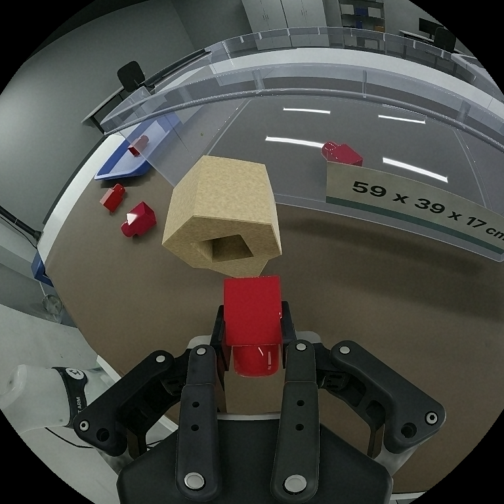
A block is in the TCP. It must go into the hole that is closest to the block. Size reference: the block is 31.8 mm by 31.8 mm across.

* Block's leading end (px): (253, 284)
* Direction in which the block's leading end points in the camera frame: [-0.04, -0.91, 0.41]
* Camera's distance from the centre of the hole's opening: 14.5 cm
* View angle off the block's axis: 74.7°
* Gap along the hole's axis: 26.7 mm
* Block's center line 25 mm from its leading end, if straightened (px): (254, 323)
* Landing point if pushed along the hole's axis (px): (251, 247)
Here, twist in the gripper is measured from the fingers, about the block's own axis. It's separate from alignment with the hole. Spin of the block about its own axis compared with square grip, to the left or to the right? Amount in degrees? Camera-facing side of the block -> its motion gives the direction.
0.3° left
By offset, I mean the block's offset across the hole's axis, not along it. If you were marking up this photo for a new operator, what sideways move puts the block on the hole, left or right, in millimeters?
Left, 19.3 mm
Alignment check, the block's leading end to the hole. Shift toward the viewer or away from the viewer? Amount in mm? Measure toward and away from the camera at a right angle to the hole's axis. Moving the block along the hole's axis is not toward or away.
4.8 mm away
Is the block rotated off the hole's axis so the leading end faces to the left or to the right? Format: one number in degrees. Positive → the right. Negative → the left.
0.3
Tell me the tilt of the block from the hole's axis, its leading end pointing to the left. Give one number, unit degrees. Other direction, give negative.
-0.3
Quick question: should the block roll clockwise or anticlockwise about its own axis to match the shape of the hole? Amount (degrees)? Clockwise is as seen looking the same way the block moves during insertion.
10.2° anticlockwise
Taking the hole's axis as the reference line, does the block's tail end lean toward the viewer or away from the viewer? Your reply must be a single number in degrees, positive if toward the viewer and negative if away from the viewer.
-1.3
